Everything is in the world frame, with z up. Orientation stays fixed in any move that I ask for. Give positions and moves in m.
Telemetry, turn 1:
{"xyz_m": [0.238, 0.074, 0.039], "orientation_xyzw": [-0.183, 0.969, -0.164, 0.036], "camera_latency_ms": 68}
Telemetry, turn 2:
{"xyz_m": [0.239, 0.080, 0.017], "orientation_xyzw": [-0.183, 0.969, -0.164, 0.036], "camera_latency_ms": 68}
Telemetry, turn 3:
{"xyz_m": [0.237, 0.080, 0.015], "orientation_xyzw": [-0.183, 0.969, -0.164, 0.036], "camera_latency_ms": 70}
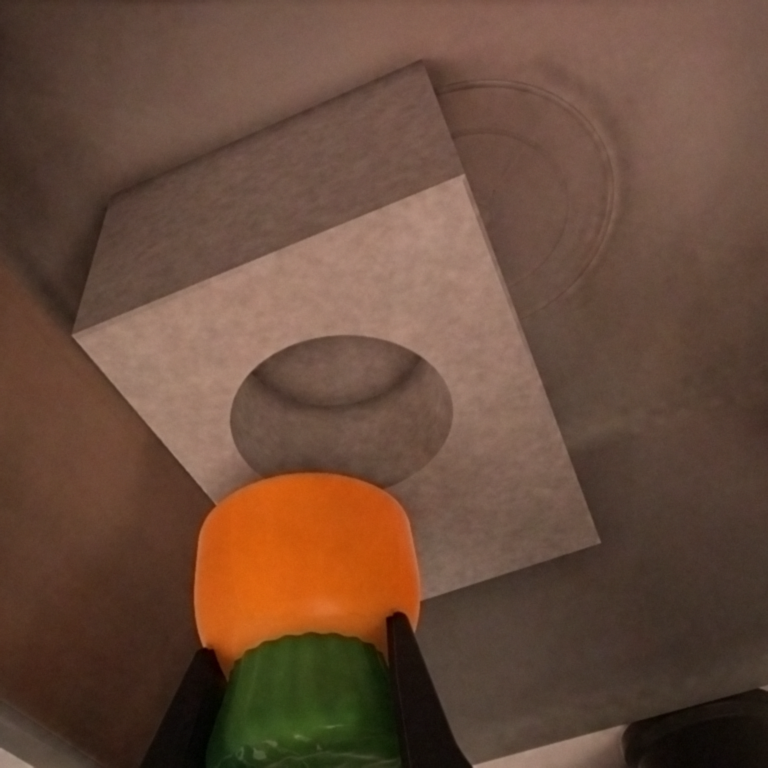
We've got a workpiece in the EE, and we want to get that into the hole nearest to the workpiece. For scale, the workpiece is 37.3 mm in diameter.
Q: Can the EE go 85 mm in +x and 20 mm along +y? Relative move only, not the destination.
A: [0.085, 0.020, 0.000]
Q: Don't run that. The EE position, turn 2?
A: [0.239, 0.080, 0.017]
